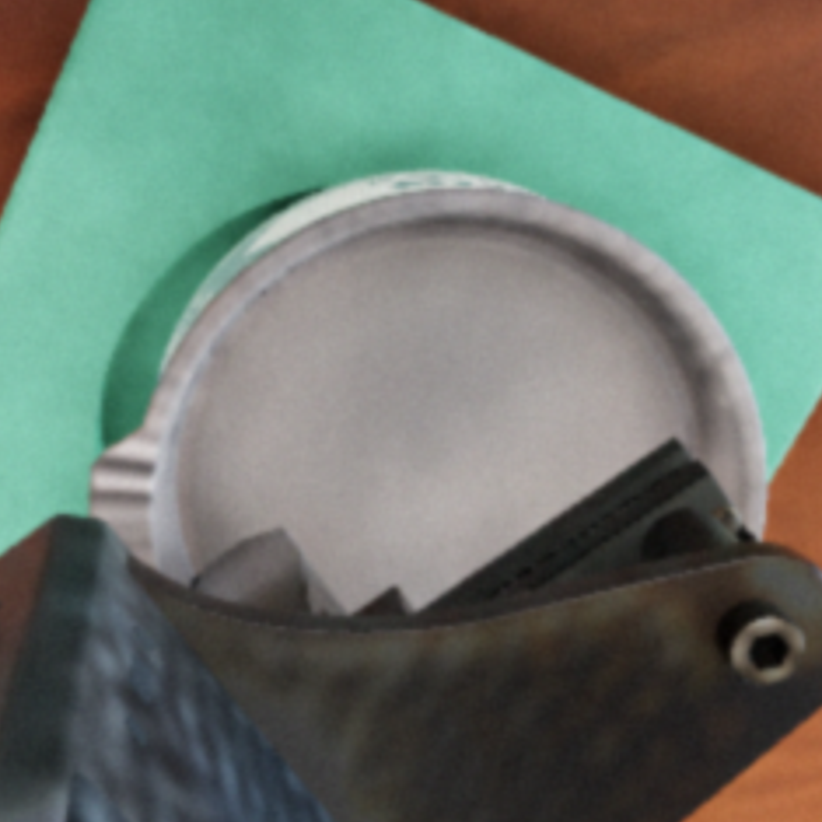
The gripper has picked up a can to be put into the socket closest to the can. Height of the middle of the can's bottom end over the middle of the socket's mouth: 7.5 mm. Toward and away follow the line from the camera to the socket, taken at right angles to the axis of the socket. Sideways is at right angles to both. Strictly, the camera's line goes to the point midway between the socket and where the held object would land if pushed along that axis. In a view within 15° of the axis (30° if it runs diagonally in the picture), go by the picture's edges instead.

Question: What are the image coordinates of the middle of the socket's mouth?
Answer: (357, 449)

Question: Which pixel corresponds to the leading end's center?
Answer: (416, 441)

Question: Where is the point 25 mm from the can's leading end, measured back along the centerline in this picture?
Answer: (442, 497)

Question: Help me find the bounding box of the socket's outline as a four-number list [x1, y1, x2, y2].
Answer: [96, 186, 619, 685]

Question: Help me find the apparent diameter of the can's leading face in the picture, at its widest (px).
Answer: 536 px

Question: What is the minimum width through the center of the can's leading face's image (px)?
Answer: 510 px
